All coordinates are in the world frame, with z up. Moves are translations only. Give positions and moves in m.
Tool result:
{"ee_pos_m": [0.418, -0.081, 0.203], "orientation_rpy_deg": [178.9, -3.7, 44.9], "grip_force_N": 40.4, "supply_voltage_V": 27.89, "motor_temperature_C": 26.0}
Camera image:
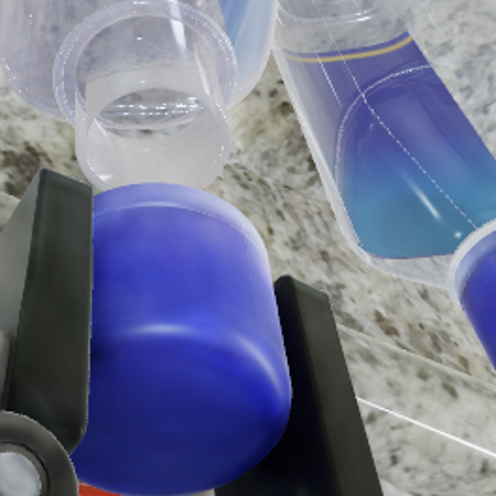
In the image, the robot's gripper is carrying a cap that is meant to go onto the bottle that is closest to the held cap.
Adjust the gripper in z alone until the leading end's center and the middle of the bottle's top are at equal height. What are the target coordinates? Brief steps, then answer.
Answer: Now at [0.418, -0.081, 0.203]
Move by [0.000, 0.000, -0.027]
x: 0.418 + 0.000 = 0.418
y: -0.081 + 0.000 = -0.081
z: 0.203 - 0.027 = 0.176
Answer: [0.418, -0.081, 0.176]
